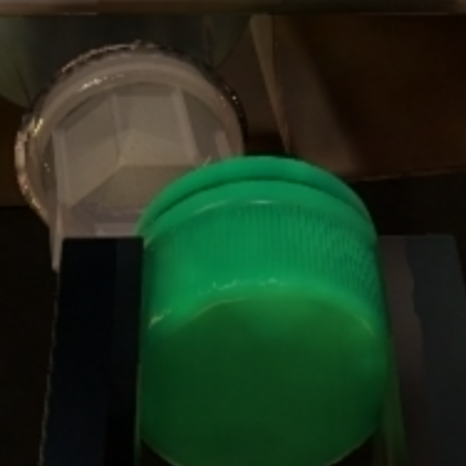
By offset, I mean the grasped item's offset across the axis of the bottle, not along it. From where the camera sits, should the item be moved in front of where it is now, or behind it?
behind

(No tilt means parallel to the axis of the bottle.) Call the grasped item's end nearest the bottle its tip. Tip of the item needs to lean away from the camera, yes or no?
Yes

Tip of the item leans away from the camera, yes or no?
No

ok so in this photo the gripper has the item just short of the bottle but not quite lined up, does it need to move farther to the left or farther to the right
farther to the left

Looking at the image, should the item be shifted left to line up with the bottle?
Yes

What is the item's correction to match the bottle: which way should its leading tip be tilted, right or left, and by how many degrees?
Left, 8 degrees

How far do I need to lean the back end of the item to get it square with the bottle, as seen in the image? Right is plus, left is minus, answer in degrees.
8°

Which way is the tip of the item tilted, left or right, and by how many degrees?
Right, 8 degrees
